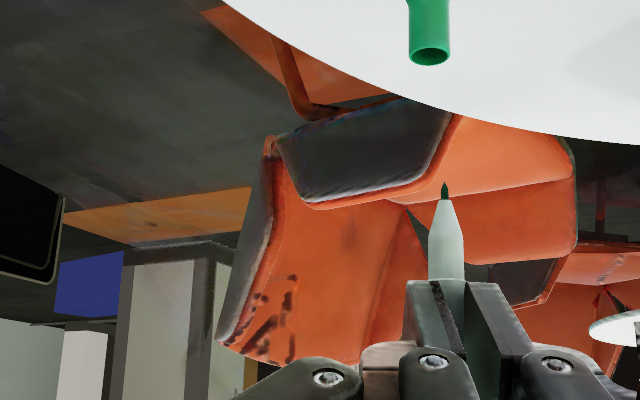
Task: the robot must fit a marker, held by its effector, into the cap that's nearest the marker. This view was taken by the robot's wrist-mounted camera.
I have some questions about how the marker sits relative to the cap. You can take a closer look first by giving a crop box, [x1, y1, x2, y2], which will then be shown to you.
[260, 0, 570, 310]
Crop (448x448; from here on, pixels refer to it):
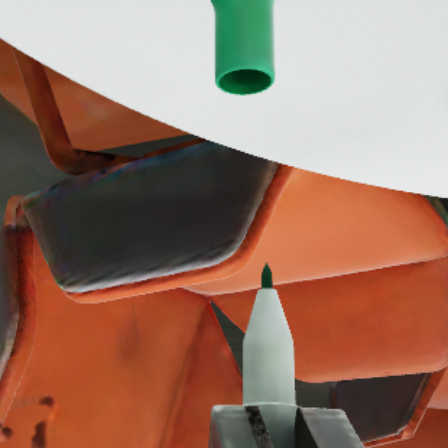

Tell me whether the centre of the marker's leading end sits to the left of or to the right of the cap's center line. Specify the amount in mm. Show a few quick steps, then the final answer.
Leading end at (266, 261), cap at (244, 81)
Gap along the axis ≈ 33.9 mm
Pushed straight in, it lands at (263, 81)
Its miss has a component of 18.4 px to the right
Scale that way ≈ 5.66 px/mm
Offset = 18.4 / 5.66 = 3.3 mm
Final answer: 3.3 mm right

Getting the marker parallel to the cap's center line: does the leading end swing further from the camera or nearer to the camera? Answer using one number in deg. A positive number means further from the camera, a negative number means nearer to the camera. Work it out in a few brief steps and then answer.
Leading end at (266, 261)
20 mm back along its center line: (268, 378)
If it were straight, that would be at (268, 376)
The difference has a component of 1.6 px further from the camera
At about 1.32 px/mm, that's 1.6 / 1.32 = 1.2 mm
Its back end leans asin(1.2 / 20) = 3° that way, so its leading end points nearer to the camera
Final answer: 3

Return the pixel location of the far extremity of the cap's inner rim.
(245, 94)

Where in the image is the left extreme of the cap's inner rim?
(218, 83)

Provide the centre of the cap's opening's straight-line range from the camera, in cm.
19.6 cm

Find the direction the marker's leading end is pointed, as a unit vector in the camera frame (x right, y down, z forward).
[0.02, -0.97, 0.24]

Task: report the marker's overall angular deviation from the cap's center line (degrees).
3
